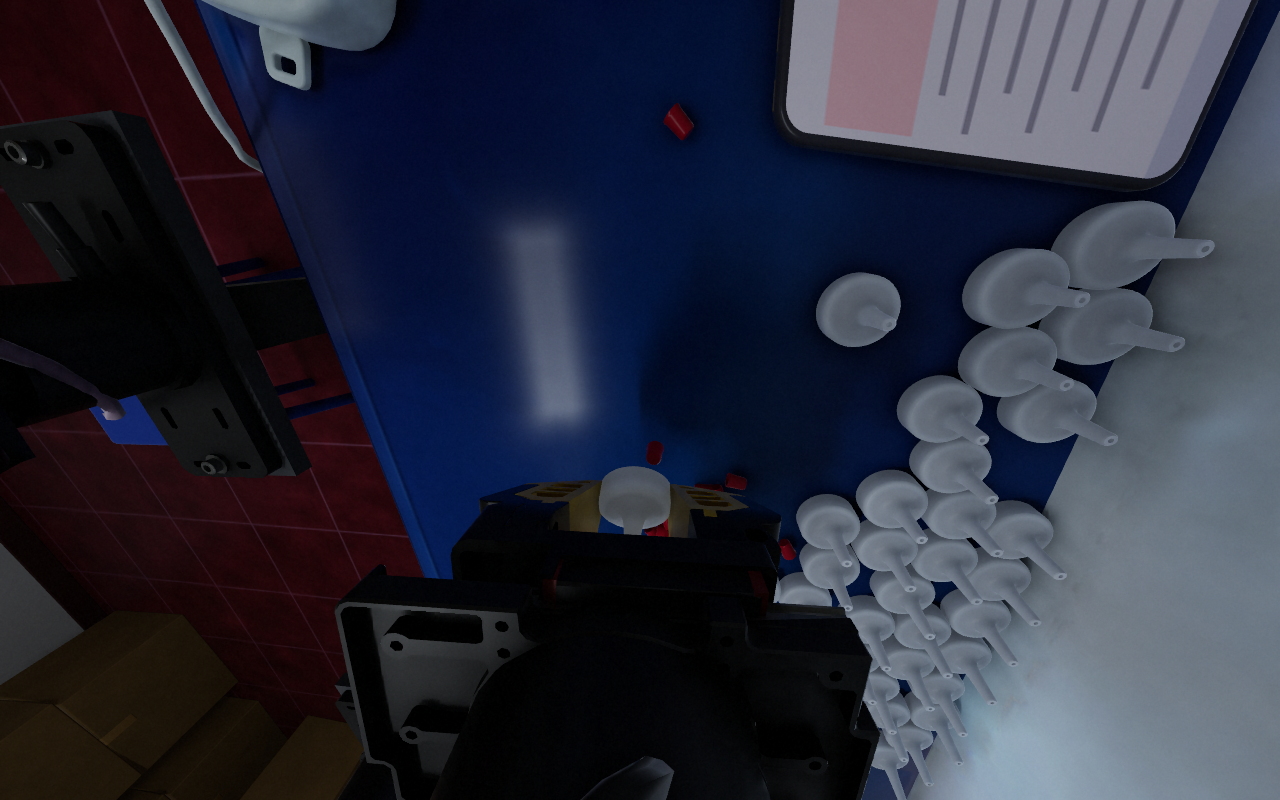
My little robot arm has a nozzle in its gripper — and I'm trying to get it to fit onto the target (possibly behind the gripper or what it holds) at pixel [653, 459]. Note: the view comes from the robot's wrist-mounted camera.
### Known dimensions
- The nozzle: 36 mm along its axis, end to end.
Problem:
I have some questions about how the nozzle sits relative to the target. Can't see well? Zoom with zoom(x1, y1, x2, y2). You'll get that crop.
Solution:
zoom(570, 430, 700, 560)
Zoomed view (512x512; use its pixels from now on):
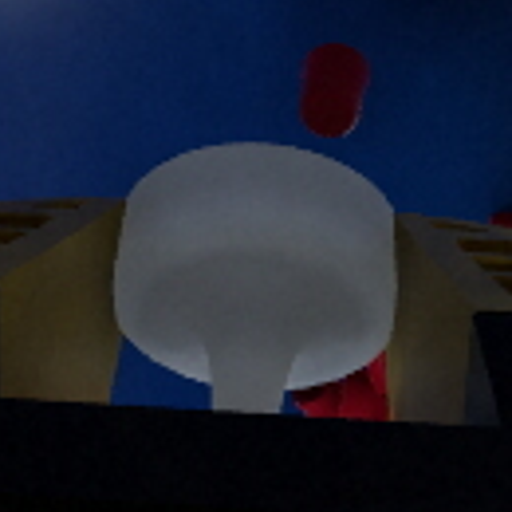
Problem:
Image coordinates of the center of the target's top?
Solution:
[328, 116]
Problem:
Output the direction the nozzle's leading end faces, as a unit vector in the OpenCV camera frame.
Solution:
[0.06, -0.65, 0.76]
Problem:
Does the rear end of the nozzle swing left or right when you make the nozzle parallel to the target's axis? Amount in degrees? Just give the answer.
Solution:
left, 6°
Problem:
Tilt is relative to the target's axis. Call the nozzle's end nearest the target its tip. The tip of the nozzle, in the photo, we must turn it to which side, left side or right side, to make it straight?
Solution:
right
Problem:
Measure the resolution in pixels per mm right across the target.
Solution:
8.4
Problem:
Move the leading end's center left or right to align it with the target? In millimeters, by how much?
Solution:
right, 5.1 mm
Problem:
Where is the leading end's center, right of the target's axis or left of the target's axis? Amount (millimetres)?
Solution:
left, 5.1 mm
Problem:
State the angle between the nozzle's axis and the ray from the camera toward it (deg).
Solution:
54°
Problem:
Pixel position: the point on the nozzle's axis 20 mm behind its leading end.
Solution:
[247, 390]
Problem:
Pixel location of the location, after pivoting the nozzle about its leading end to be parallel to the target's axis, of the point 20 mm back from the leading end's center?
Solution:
[233, 352]
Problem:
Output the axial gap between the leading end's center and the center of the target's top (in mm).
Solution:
11.5 mm
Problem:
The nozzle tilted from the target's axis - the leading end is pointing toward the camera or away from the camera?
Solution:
toward
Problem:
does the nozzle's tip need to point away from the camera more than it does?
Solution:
yes
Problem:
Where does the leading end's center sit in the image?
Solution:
[260, 232]
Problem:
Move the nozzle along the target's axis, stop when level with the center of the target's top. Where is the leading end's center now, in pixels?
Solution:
[273, 174]
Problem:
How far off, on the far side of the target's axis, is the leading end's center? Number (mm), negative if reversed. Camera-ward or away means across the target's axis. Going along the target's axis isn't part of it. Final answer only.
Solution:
9.8
